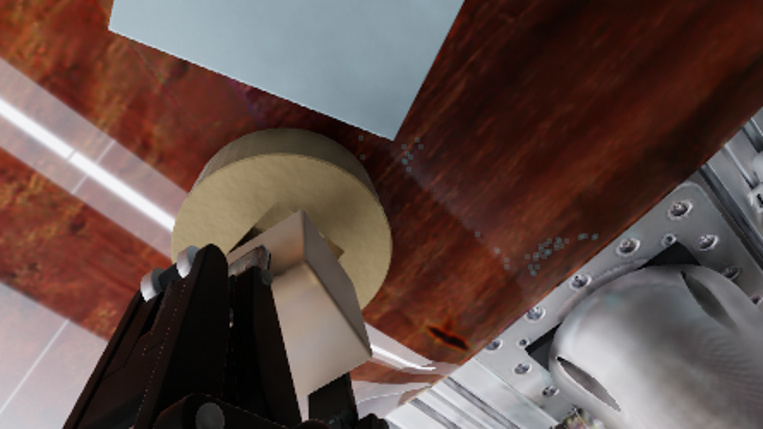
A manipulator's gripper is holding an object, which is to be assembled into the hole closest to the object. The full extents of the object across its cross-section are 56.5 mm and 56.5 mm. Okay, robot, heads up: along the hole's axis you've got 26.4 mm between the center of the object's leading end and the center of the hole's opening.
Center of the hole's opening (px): x=283, y=256
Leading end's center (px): x=287, y=271
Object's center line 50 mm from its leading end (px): x=285, y=329
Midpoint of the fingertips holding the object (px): x=289, y=304
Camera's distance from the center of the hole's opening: 25.5 cm
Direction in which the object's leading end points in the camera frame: [-0.06, -0.22, 0.97]
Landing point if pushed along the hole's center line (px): x=288, y=244
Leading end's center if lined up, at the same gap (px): x=281, y=284
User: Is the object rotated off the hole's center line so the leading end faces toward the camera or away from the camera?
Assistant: Away
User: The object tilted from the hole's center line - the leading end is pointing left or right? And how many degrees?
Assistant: 0 degrees
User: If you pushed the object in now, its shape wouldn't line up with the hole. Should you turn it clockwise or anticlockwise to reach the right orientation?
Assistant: Turn it anticlockwise.
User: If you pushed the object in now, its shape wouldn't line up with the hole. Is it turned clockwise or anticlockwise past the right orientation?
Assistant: It's turned clockwise past it.
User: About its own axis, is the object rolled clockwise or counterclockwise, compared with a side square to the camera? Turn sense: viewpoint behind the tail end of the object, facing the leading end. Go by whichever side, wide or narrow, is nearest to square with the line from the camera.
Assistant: Counterclockwise
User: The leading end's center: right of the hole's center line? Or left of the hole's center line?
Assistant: Right
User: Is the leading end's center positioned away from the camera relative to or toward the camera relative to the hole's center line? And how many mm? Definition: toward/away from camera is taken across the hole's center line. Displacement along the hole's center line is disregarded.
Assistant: Toward, 8.8 mm
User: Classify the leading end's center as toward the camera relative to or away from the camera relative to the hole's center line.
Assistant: Toward
